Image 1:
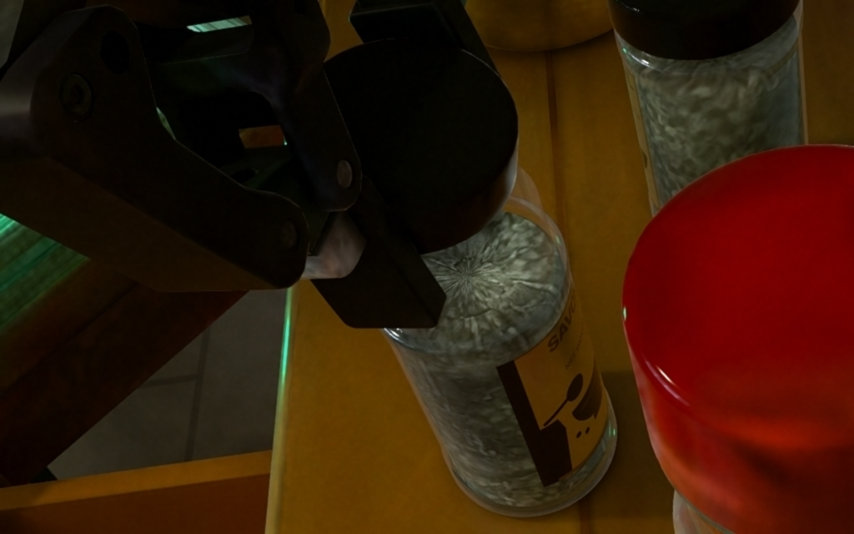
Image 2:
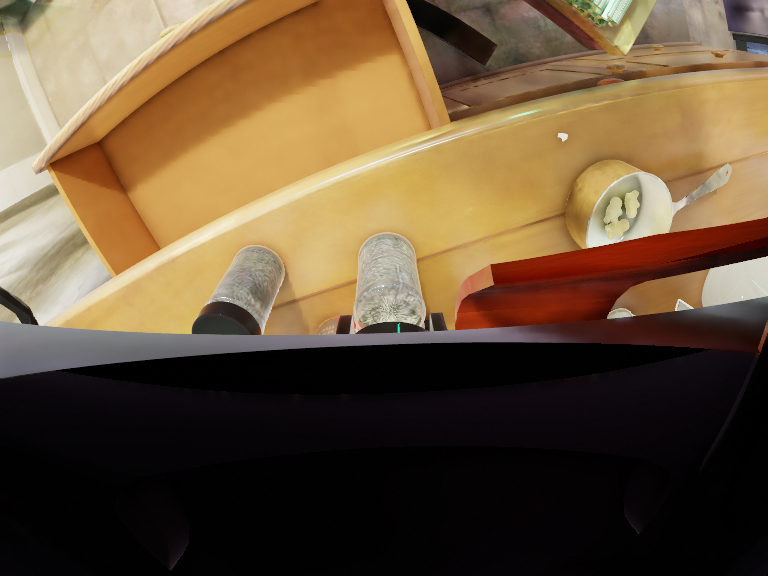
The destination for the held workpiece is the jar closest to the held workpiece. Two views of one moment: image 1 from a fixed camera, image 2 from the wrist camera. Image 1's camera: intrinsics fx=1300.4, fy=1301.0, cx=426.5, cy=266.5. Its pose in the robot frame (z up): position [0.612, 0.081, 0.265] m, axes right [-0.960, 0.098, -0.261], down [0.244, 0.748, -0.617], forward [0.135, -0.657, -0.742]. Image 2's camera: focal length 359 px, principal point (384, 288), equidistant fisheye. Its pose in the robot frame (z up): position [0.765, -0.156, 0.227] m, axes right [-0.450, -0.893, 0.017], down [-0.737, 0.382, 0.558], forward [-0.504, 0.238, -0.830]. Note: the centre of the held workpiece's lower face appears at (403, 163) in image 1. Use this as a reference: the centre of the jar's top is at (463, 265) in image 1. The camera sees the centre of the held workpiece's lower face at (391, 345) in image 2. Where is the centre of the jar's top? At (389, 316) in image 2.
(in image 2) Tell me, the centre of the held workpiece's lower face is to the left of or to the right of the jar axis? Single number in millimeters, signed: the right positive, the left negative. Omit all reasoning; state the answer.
0.5
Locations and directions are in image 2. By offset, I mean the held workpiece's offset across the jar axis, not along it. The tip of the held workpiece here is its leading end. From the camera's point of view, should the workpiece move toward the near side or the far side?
Toward the far side.
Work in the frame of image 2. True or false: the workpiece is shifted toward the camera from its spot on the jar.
True
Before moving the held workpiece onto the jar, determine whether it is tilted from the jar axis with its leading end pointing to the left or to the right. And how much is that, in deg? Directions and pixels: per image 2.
right, 1°
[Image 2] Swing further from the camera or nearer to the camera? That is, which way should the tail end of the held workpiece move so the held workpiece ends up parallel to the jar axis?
nearer
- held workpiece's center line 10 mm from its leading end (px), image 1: (401, 130)
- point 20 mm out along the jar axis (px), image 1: (439, 204)
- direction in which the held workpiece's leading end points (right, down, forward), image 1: [0.02, 0.56, 0.83]
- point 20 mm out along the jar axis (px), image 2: (390, 338)
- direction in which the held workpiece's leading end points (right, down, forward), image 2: [-0.01, -0.75, 0.66]
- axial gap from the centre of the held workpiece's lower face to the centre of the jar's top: 31.3 mm
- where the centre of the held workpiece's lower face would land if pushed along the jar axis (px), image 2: (390, 309)
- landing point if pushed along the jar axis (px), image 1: (443, 262)
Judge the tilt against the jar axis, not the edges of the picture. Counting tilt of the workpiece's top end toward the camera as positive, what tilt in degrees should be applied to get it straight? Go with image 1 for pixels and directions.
-9°
